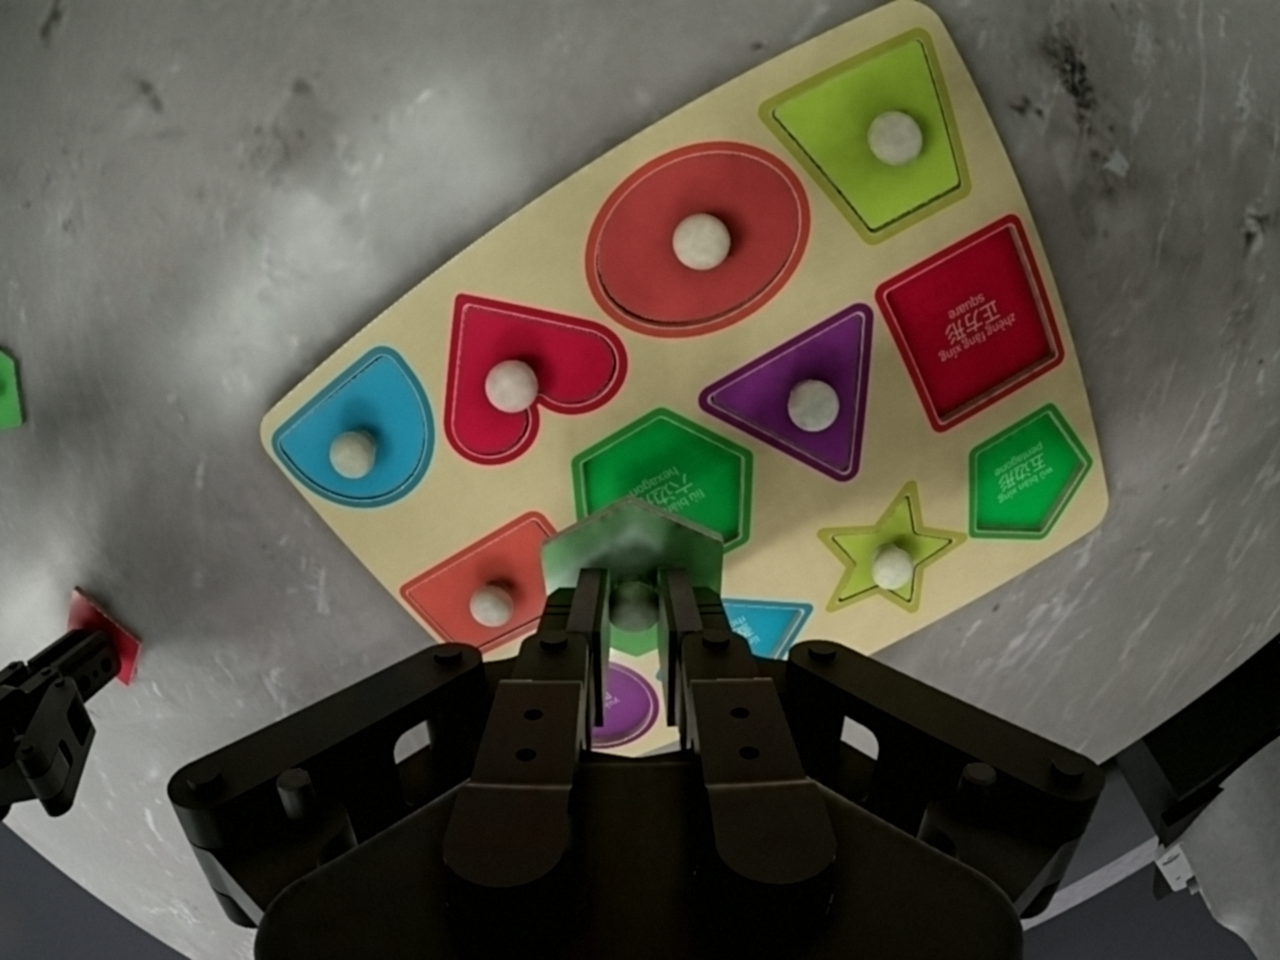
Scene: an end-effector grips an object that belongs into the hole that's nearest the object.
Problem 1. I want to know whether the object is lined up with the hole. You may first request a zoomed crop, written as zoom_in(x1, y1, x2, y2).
zoom_in(430, 320, 800, 690)
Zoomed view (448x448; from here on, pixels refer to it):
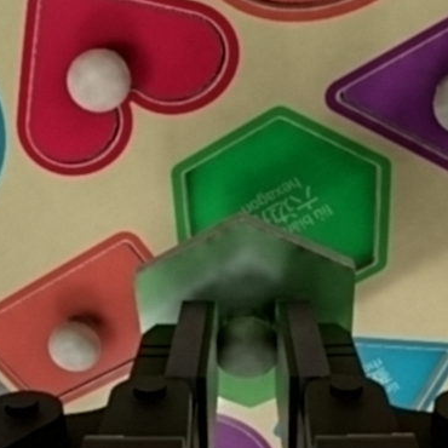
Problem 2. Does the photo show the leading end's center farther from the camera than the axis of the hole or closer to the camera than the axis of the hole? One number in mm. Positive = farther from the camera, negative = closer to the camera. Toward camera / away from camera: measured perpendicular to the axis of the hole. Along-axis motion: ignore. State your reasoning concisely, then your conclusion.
Leading end at x=246, y=313, hole at x=282, y=219
Gap along the axis ≈ 29.1 mm
Pushed straight in, it lands at x=247, y=241
Its miss has a component of 21.4 px farther from the camera
Scale that way ≈ 3.65 px/mm
Offset = 21.4 / 3.65 = 5.9 mm
Final answer: 5.9
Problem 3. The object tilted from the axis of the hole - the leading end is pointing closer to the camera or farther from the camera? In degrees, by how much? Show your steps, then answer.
Leading end at x=246, y=313
10 mm back along its center line: x=246, y=345
If it were straight, that would be at x=245, y=343
The difference has a component of 2.3 px farther from the camera
At about 3.96 px/mm, that's 2.3 / 3.96 = 0.6 mm
Its back end leans asin(0.6 / 10) = 3° that way, so its leading end points closer to the camera
Final answer: 3° closer
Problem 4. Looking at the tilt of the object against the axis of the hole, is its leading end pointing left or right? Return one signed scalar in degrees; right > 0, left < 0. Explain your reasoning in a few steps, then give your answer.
Leading end at x=246, y=313
10 mm back along its center line: x=246, y=345
If it were straight, that would be at x=245, y=343
The difference has a component of 0.9 px right
At about 5.07 px/mm, that's 0.9 / 5.07 = 0.2 mm
Its back end leans asin(0.2 / 10) = 1° that way, so its leading end points left
Final answer: -1
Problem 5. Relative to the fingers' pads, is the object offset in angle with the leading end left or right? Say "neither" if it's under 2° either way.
neither
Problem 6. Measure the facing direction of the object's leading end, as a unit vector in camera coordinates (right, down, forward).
[-0.02, -0.51, 0.86]
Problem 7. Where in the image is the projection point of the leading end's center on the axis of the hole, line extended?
x=286, y=289
